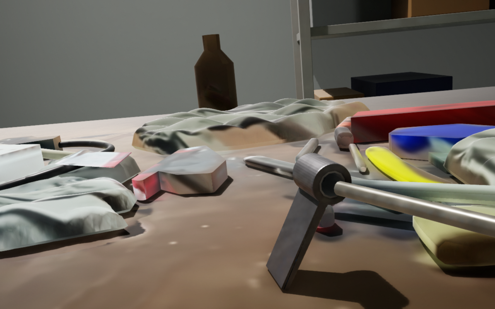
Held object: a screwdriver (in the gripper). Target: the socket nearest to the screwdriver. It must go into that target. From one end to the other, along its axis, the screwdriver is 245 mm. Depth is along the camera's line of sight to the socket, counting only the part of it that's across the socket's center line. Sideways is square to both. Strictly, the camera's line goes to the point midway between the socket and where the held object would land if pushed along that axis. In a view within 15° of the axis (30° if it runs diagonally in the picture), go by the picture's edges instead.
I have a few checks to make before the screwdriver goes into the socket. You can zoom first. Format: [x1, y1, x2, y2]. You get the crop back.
[280, 130, 390, 240]
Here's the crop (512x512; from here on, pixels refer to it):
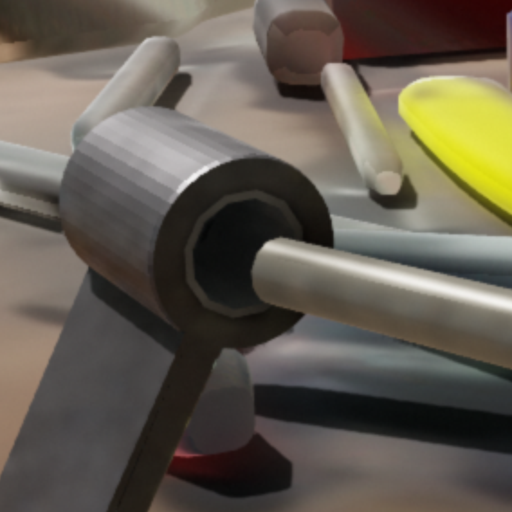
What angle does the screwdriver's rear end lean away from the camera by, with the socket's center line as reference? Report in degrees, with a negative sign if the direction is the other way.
12
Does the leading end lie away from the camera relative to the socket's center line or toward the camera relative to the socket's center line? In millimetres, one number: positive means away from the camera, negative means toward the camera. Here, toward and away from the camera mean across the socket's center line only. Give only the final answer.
0.3
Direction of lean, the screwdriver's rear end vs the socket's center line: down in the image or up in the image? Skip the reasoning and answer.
Up
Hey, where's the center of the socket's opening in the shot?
(244, 254)
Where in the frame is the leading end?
(276, 270)
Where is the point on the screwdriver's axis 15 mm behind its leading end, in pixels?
(429, 308)
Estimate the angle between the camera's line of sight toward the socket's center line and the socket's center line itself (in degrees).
31
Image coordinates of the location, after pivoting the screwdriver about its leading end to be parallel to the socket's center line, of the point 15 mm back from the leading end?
(379, 331)
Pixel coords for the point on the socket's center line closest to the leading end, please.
(273, 270)
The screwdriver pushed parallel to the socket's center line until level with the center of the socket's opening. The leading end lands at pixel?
(248, 254)
